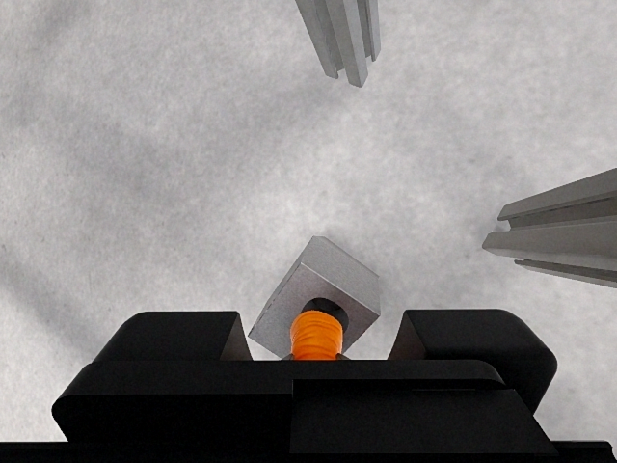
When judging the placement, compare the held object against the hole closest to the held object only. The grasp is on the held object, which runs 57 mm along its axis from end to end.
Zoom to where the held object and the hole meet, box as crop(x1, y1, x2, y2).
crop(250, 250, 390, 390)
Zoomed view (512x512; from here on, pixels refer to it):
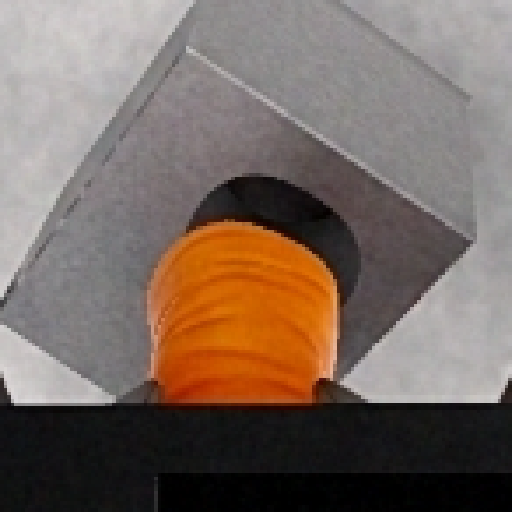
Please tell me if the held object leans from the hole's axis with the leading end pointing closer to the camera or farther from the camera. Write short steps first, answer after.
Leading end at [238, 291]
20 mm back along its center line: [237, 391]
If it were straight, that would be at [216, 379]
The difference has a component of 7.3 px farther from the camera
At about 5.24 px/mm, that's 7.3 / 5.24 = 1.4 mm
Its tail end leans asin(1.4 / 20) = 4° that way, so its leading end points closer to the camera
Answer: closer
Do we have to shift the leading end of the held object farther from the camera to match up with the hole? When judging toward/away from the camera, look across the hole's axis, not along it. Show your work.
Leading end at [238, 291], hole at [266, 256]
Gap along the axis ≈ 14.9 mm
Pushed straight in, it lands at [252, 236]
Its miss has a component of 15.5 px closer to the camera
Scale that way ≈ 4.63 px/mm
Offset = 15.5 / 4.63 = 3.3 mm
Answer: yes
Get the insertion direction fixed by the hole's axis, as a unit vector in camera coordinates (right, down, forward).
[0.19, -0.34, 0.92]
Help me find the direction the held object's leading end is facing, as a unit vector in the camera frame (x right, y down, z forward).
[0.03, -0.44, 0.90]
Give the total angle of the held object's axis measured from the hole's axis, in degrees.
11
